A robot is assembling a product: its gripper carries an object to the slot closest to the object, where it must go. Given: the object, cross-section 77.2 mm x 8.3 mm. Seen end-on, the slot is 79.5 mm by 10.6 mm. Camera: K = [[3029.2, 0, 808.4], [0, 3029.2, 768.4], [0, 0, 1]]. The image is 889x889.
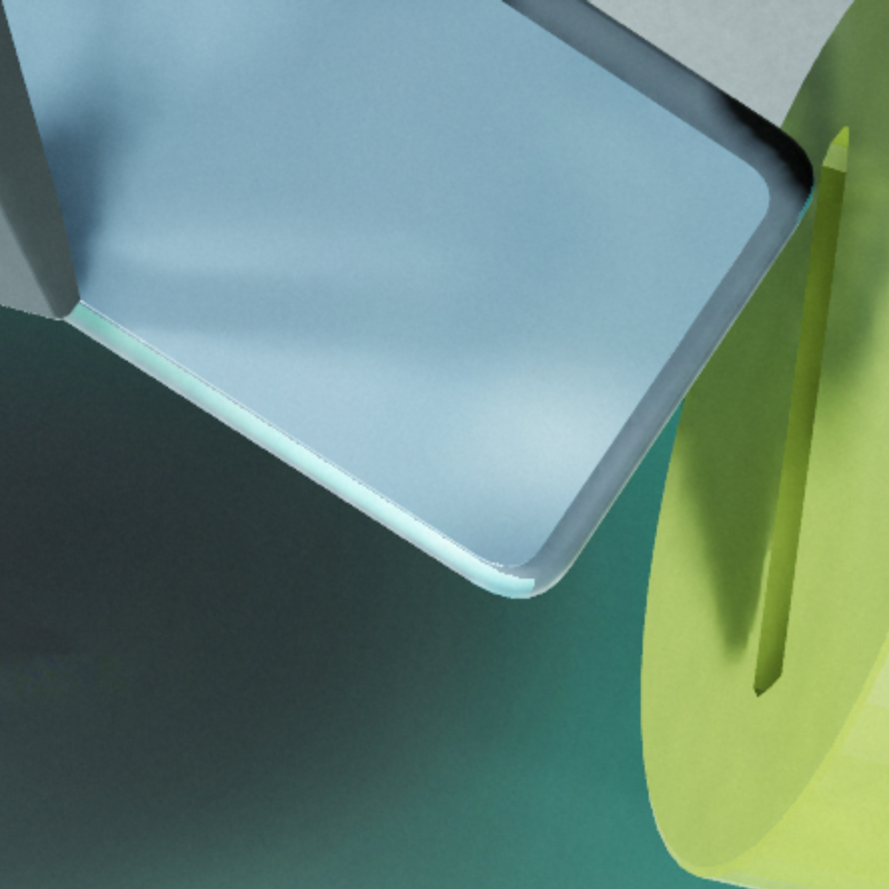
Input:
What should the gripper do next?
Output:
Tilt the object's back end 17.4 degrees down in the image and 16.0 degrees toward the camera, pivoting on its leading end. Shift the object 1.7 mm up in the image. Then guide it straight in.
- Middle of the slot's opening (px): [803, 403]
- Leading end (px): [691, 385]
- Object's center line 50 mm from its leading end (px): [357, 167]
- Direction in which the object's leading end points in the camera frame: [0.84, 0.54, 0.07]
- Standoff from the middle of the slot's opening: 14.8 mm
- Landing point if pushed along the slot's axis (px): [798, 415]
